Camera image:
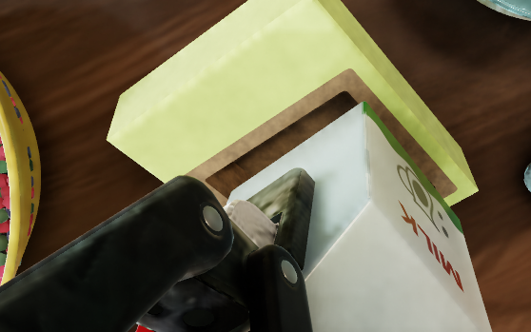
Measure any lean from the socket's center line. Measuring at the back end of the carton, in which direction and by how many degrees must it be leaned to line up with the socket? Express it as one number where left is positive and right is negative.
-5.3°

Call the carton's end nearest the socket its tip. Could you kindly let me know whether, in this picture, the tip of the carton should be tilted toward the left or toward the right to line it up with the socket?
The tip should be tilted toward the left.

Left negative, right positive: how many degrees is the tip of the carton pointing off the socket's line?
5.3°

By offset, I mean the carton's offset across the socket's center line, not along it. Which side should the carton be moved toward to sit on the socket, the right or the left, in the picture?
left

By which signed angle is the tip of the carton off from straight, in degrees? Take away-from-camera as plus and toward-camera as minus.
+16.1°

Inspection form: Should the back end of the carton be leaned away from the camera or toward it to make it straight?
The back end should be leaned 16.1° away from the camera.

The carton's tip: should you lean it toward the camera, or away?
toward
